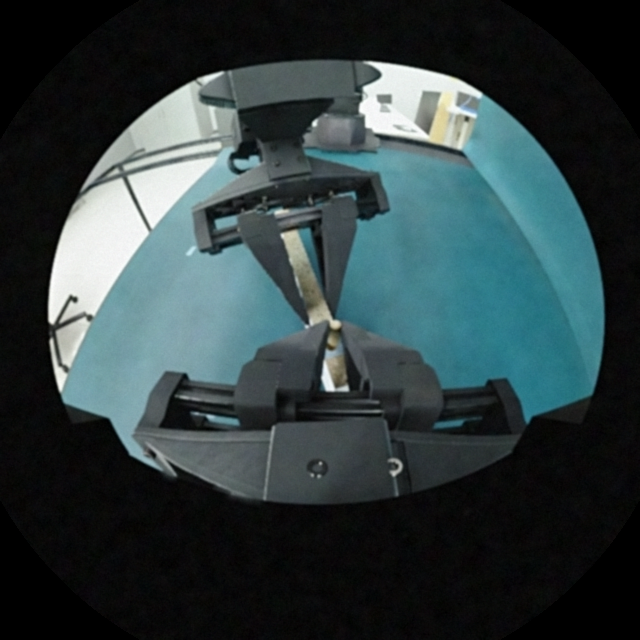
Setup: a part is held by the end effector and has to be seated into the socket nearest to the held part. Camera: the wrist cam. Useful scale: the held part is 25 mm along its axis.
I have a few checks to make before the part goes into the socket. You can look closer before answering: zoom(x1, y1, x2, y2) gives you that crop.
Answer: zoom(280, 280, 380, 380)
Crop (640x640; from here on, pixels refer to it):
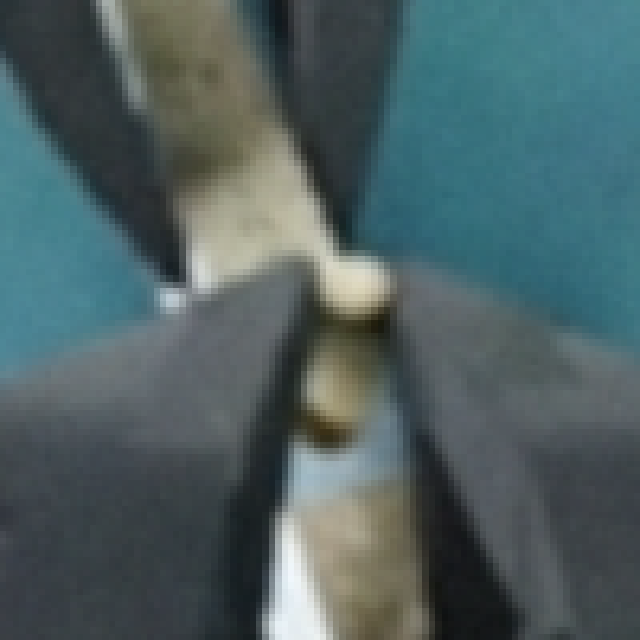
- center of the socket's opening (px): (328, 426)
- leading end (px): (345, 398)
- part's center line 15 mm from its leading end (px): (352, 334)
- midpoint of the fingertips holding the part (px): (354, 276)
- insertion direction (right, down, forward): [0.01, 0.54, 0.84]
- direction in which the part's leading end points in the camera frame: [0.00, 0.53, 0.85]
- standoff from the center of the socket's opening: 6 mm
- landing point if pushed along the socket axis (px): (343, 421)
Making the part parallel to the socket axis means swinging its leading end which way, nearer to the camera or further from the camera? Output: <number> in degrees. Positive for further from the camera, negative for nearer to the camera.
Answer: -1
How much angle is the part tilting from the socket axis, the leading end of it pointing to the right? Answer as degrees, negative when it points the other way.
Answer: 0
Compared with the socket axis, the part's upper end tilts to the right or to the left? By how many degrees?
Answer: 0°
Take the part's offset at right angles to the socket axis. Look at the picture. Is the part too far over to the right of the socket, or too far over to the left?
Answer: right
